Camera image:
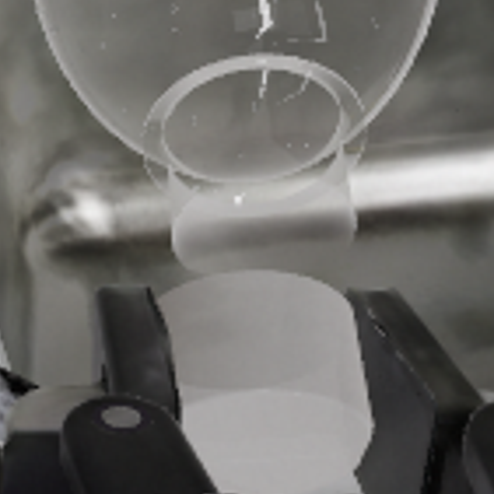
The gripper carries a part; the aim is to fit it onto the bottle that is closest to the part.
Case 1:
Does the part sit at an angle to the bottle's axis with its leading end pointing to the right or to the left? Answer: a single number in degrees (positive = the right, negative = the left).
-1
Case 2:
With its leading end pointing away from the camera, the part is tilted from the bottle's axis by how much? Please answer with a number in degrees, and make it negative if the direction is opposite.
-4
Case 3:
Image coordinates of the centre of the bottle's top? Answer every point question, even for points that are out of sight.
[253, 147]
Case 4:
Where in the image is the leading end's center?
[242, 334]
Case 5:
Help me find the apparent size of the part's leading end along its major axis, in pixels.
224 px
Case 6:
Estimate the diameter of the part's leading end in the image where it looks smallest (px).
118 px
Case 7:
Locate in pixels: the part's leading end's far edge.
[248, 389]
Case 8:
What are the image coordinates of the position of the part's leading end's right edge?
[355, 323]
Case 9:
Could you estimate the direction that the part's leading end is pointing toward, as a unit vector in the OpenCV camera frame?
[0.03, -0.81, 0.58]
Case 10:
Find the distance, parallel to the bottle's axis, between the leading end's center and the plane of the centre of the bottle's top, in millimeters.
34.5 mm
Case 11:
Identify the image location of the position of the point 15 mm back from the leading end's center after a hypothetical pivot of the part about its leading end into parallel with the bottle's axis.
[251, 429]
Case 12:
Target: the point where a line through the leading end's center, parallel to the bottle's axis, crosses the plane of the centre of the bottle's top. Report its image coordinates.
[224, 151]
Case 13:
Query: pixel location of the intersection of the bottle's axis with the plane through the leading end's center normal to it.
[274, 330]
